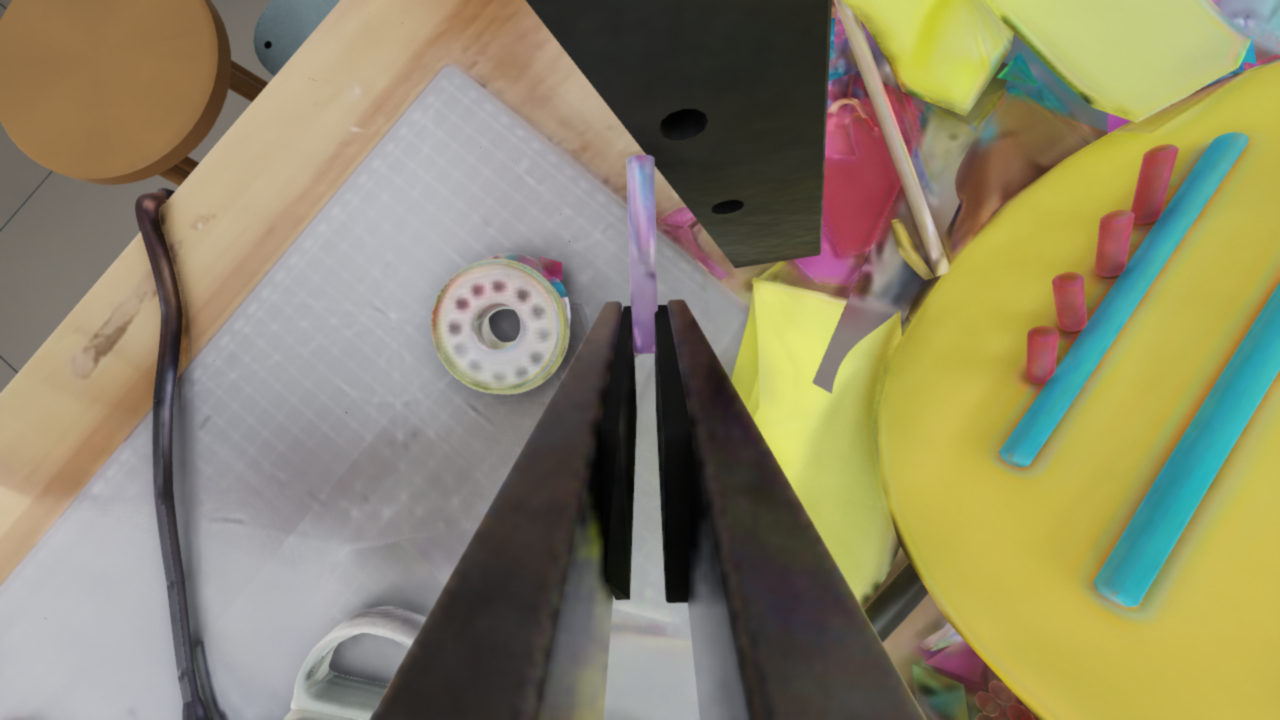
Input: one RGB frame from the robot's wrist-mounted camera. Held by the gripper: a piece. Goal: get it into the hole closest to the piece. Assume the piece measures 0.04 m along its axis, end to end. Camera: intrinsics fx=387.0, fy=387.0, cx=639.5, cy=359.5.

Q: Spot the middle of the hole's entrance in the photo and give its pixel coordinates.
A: [683, 125]

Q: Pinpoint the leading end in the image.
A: [640, 158]

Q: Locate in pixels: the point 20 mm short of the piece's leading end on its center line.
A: [643, 257]

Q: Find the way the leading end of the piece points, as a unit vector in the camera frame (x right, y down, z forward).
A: [-0.03, -0.99, -0.14]

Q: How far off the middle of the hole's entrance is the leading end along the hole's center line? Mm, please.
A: 3.3 mm

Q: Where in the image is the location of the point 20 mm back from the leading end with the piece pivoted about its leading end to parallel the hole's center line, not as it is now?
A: [644, 253]

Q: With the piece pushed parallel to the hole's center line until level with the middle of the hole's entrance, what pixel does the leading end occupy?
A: [639, 143]

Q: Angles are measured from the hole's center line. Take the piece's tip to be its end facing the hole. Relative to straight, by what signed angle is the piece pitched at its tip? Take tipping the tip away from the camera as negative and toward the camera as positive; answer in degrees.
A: +11°

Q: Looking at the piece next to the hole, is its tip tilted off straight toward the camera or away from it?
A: Its tip is tilted off toward the camera.

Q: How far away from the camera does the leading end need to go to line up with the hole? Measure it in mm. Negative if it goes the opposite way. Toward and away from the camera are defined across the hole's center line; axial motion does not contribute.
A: -4.4
